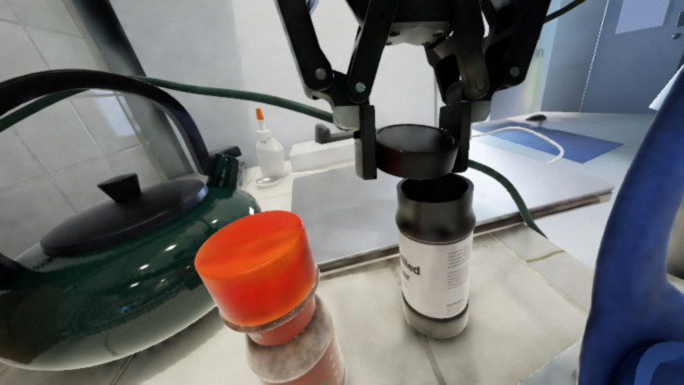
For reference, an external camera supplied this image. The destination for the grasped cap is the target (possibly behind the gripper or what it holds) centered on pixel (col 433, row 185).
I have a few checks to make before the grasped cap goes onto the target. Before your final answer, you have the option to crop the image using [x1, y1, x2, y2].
[300, 60, 510, 270]
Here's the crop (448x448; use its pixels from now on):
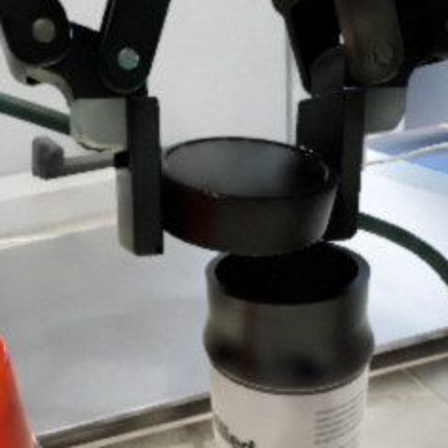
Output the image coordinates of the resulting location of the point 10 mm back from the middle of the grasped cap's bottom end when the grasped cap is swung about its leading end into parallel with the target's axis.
(233, 176)
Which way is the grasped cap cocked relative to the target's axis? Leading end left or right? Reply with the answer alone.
Left
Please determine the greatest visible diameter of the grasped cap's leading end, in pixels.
176 px
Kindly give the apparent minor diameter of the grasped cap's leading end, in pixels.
74 px
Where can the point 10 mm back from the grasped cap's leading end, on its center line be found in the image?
(240, 177)
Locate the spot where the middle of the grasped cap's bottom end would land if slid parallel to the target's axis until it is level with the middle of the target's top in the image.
(237, 260)
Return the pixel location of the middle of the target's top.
(283, 267)
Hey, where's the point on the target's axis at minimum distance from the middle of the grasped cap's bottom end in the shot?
(283, 217)
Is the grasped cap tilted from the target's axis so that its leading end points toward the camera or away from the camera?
Away
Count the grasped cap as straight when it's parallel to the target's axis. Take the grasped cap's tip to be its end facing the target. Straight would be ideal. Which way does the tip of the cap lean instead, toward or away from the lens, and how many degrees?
Away from the lens, 5.8°
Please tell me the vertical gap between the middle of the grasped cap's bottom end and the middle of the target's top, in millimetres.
13.9 mm
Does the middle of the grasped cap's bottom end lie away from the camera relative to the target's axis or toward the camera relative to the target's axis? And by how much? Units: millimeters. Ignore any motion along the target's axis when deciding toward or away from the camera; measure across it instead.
Away, 5.2 mm
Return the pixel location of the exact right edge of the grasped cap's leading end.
(325, 222)
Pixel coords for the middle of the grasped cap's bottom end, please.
(235, 213)
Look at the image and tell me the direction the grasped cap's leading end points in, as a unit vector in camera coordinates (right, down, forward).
[0.02, 0.83, 0.56]
